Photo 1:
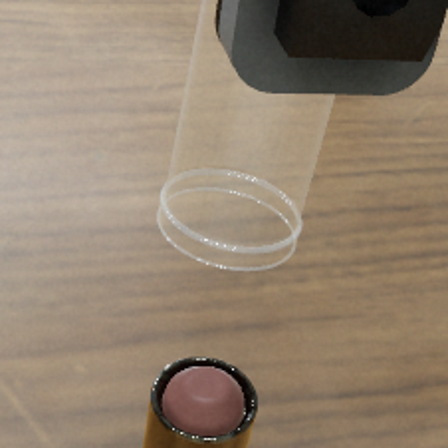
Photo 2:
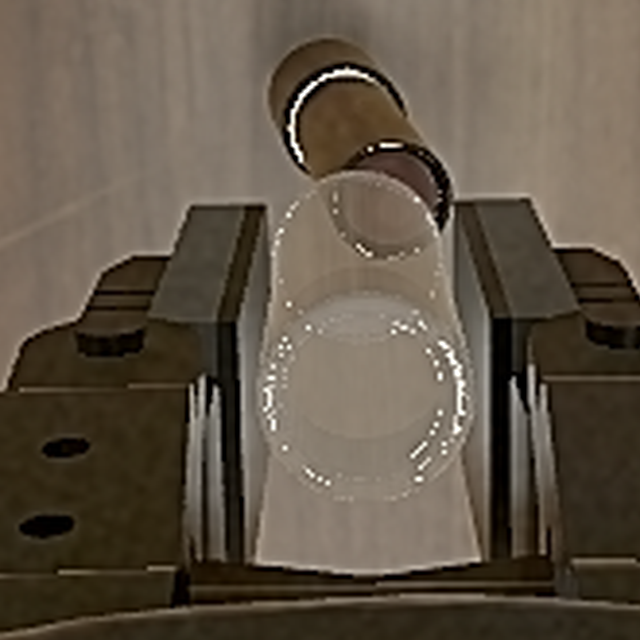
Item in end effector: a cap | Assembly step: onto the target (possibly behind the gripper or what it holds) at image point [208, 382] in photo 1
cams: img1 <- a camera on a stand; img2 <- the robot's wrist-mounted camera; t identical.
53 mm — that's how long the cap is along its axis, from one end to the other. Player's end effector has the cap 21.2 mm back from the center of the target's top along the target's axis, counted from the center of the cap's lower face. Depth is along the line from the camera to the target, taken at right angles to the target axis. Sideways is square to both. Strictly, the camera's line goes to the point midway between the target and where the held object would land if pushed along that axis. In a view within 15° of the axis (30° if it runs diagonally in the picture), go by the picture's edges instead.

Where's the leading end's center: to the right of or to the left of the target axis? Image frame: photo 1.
left
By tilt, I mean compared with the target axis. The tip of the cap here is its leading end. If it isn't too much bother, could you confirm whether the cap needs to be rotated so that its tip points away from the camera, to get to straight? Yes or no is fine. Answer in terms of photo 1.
Yes
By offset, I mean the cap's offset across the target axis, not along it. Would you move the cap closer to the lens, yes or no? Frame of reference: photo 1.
Yes
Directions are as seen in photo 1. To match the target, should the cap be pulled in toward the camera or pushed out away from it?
Pulled in
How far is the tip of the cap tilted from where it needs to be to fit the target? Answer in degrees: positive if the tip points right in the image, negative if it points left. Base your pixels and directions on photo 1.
-2.0°
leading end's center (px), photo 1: (227,228)
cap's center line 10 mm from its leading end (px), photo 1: (243,161)
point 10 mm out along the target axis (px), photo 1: (218,334)
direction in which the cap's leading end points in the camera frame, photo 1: [-0.25, 0.77, 0.59]
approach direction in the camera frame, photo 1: [-0.21, 0.67, 0.72]
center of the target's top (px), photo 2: (396,208)
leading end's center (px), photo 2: (357,253)
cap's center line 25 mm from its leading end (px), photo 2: (360,311)
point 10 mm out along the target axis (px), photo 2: (411,232)
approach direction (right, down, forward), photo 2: [-0.14, -0.24, 0.96]
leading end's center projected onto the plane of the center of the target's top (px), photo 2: (330,199)
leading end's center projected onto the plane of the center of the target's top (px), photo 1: (206,338)
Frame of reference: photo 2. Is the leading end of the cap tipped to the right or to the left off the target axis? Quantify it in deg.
4.6 deg right
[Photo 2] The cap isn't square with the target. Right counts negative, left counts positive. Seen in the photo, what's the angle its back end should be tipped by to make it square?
-4.6°
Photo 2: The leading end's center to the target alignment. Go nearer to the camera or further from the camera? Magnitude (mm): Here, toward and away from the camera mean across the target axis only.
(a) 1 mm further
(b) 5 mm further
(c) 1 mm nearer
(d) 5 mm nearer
b
